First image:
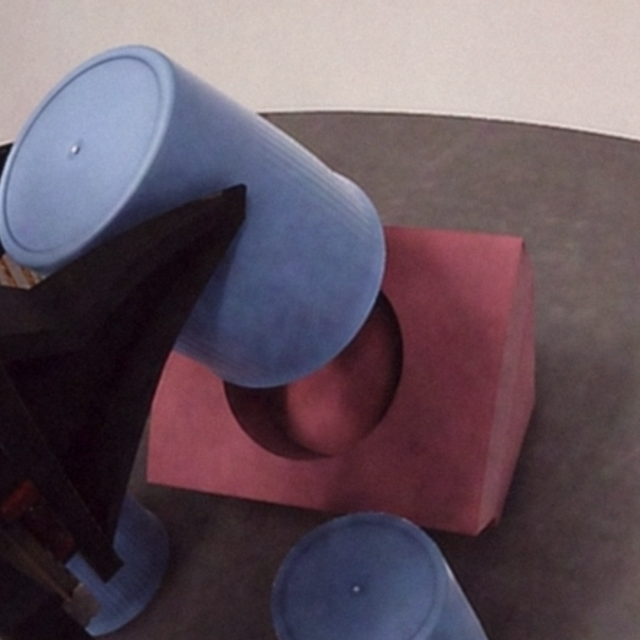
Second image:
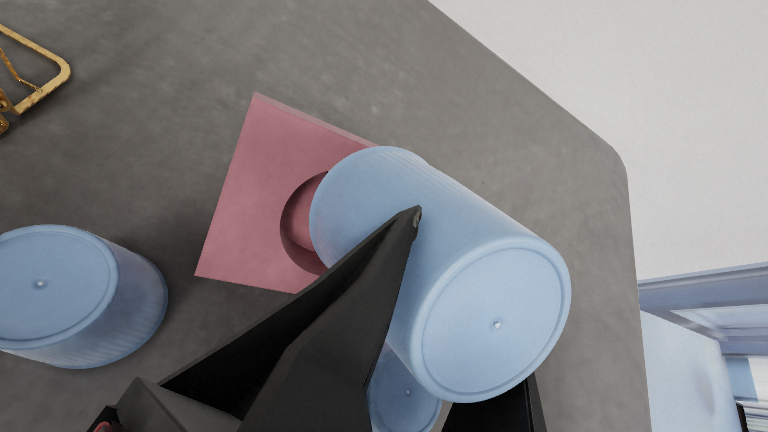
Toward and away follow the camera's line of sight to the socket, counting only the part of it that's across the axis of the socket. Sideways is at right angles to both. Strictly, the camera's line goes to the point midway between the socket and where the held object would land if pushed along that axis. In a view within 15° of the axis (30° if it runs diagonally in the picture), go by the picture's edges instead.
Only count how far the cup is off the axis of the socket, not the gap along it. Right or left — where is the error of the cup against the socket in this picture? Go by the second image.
Right
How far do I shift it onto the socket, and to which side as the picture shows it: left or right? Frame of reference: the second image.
15 mm to the left
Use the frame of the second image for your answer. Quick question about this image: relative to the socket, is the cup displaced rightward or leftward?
It's displaced rightward.
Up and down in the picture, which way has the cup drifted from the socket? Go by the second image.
Up
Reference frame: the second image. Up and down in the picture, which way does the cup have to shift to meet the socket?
Down
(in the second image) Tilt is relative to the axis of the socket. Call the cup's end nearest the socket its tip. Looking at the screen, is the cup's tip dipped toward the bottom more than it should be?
Yes
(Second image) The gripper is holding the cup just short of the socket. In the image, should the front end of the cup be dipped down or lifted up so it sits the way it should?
up
